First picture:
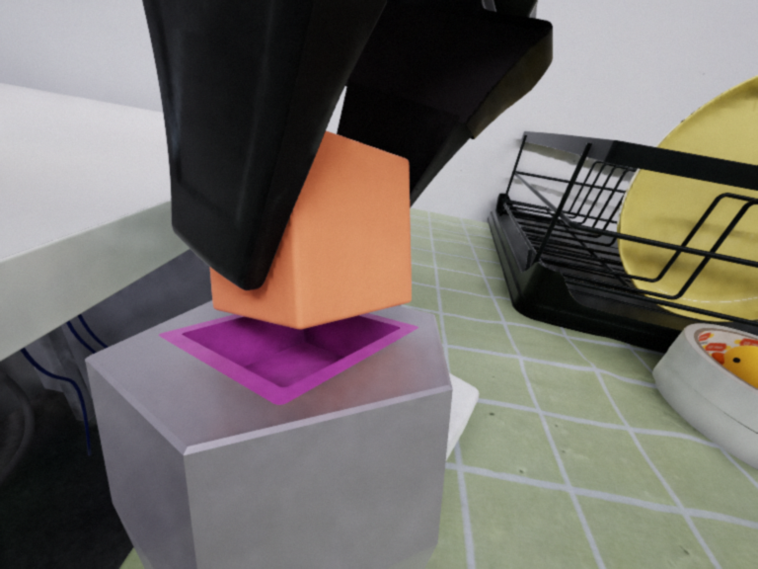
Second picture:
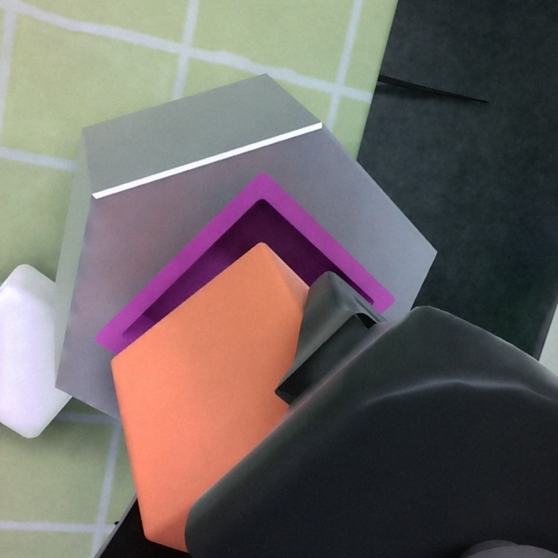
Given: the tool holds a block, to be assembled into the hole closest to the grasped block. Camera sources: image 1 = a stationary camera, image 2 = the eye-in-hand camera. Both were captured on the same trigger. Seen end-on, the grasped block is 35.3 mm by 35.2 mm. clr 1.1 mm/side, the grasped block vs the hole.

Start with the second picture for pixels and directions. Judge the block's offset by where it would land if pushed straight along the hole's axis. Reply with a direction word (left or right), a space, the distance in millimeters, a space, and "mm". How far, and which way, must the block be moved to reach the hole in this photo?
right 4.7 mm

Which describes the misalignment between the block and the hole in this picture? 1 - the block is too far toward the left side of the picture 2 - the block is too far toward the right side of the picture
1

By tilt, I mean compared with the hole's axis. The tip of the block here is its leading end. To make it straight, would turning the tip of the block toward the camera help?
No

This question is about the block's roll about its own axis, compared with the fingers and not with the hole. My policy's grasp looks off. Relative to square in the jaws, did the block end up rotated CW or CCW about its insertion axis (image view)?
CW

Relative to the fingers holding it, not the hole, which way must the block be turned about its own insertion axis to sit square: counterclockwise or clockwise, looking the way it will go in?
Counterclockwise

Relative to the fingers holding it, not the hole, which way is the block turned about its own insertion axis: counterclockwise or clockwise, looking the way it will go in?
Clockwise

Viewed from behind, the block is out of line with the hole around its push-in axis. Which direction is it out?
Clockwise
